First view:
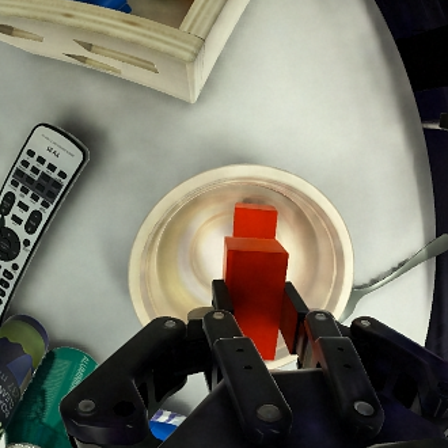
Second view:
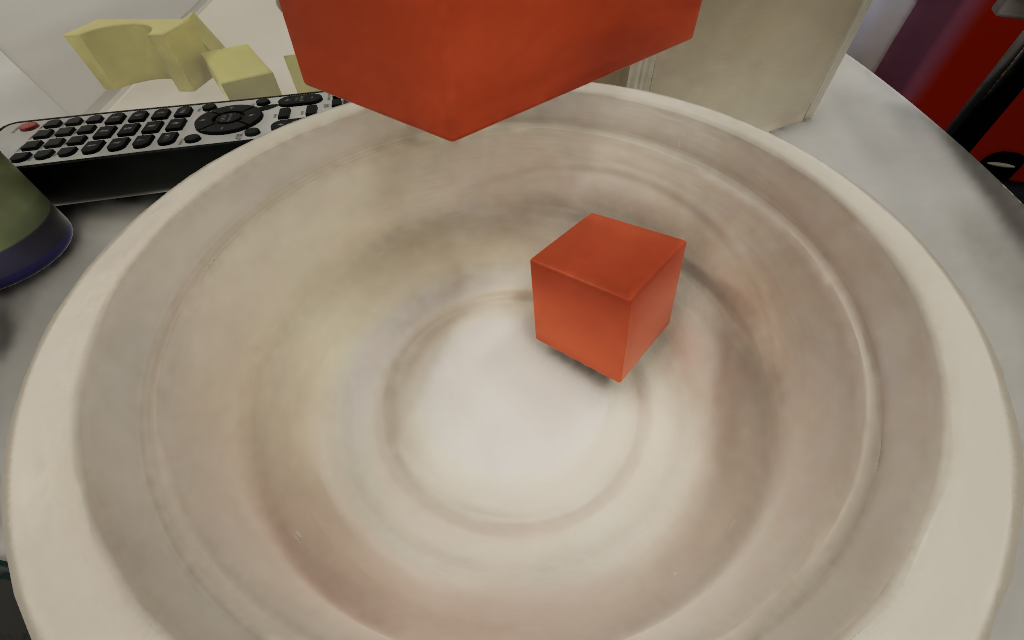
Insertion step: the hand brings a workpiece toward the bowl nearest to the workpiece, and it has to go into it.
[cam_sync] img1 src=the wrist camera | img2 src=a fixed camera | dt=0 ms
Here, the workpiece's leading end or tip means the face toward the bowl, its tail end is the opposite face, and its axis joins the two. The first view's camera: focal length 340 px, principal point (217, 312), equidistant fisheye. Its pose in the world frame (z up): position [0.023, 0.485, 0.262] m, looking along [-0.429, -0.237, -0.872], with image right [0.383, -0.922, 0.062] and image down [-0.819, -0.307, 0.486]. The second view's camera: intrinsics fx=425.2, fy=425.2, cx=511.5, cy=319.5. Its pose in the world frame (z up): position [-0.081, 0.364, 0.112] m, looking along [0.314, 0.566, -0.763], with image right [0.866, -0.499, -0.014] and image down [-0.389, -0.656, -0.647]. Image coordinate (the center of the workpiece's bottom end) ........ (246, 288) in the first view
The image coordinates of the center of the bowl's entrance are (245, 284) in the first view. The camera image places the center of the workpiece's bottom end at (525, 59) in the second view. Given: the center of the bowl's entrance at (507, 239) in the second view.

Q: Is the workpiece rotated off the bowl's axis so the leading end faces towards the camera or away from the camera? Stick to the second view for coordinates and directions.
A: Towards

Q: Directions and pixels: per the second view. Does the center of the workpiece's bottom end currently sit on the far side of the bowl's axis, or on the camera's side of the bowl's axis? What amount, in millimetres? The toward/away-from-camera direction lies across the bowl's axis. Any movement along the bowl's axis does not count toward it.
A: Far side, 10 mm

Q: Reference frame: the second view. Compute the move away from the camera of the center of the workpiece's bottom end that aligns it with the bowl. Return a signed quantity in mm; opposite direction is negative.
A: -10

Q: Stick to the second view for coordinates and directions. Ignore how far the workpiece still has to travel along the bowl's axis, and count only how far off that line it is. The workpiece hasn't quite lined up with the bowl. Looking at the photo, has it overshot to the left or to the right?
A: It has overshot to the right.
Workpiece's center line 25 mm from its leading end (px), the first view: (252, 306)
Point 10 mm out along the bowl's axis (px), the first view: (247, 290)
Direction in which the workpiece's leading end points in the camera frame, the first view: [-0.03, -0.42, 0.91]
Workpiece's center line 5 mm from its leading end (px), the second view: (525, 21)
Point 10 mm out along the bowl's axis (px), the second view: (506, 193)
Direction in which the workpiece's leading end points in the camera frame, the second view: [0.00, 0.70, 0.71]
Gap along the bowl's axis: 28 mm
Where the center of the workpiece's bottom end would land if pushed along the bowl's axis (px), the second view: (523, 208)
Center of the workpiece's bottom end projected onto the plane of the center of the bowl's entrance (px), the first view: (240, 270)
